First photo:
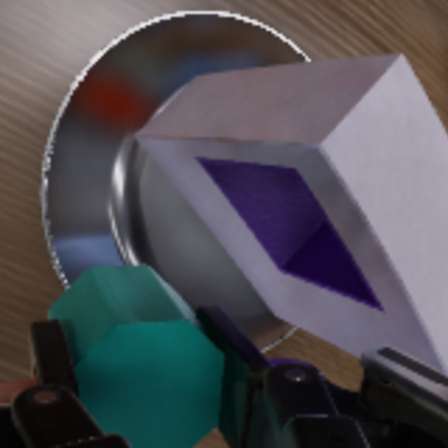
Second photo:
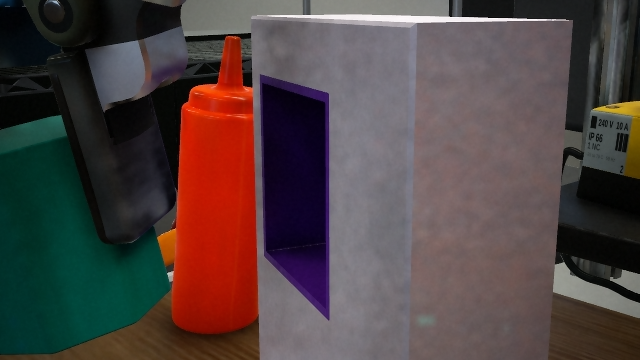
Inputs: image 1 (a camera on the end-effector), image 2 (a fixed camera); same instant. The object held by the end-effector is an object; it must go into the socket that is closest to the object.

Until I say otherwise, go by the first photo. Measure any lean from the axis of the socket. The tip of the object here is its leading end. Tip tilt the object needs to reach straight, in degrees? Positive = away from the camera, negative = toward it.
+12.2°
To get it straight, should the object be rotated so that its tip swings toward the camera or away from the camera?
Away from the camera
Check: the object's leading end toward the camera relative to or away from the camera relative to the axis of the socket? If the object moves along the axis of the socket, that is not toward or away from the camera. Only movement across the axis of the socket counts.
Toward
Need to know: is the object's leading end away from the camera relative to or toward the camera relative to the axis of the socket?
Toward
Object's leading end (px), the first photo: [185, 308]
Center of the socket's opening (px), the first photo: [286, 228]
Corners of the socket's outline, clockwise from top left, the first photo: [201, 162], [295, 174], [377, 305], [280, 268]
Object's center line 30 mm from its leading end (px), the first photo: [99, 390]
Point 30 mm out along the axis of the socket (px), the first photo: [208, 311]
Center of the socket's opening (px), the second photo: [291, 187]
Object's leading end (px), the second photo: [140, 197]
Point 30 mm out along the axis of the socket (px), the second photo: [162, 200]
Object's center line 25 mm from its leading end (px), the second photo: [24, 234]
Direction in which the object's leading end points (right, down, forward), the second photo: [0.87, -0.30, 0.40]
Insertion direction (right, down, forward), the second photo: [0.93, -0.09, 0.37]
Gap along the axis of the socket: 34 mm
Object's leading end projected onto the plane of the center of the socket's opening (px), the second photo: [284, 183]
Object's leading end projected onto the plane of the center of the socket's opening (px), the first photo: [276, 213]
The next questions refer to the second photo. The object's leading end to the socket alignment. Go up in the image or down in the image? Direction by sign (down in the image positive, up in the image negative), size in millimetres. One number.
1
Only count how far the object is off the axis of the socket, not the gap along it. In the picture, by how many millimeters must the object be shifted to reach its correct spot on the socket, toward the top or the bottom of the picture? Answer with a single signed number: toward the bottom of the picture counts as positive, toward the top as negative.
+1 mm
